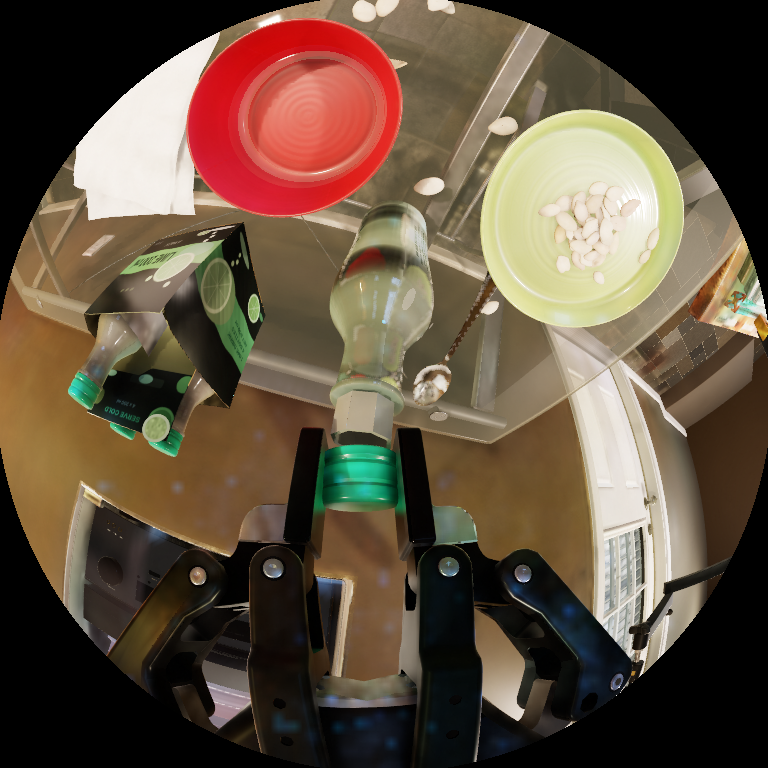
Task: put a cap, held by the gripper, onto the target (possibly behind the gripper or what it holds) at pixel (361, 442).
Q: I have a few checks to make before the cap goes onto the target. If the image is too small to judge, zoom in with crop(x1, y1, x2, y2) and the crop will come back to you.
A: crop(310, 400, 430, 520)
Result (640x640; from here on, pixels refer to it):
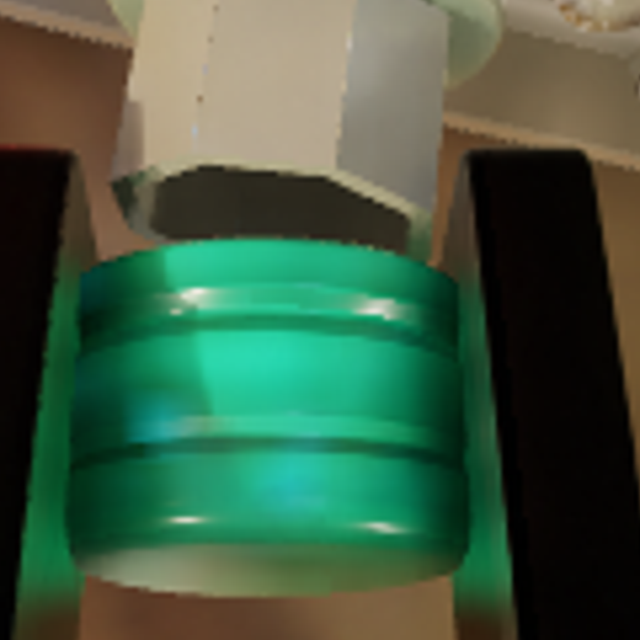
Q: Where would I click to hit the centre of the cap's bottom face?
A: [265, 309]
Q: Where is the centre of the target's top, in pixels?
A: [273, 224]
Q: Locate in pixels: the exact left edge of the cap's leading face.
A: [60, 302]
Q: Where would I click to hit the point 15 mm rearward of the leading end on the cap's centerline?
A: [267, 545]
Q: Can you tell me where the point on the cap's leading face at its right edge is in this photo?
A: [467, 310]
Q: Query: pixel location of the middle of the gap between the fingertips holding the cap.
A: [268, 253]
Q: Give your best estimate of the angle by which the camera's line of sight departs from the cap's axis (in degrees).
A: 71.1°
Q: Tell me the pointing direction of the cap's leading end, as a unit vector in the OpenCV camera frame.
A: [-0.04, -0.82, 0.57]
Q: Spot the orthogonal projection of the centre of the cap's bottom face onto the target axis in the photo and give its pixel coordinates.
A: [265, 282]
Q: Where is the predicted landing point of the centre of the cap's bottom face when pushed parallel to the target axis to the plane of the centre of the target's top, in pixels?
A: [272, 254]
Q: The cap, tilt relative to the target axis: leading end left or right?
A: Left
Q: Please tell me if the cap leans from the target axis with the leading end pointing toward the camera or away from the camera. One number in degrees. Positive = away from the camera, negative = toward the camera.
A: 1.4
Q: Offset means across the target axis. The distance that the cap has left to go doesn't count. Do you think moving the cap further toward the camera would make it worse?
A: No
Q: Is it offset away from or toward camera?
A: Away
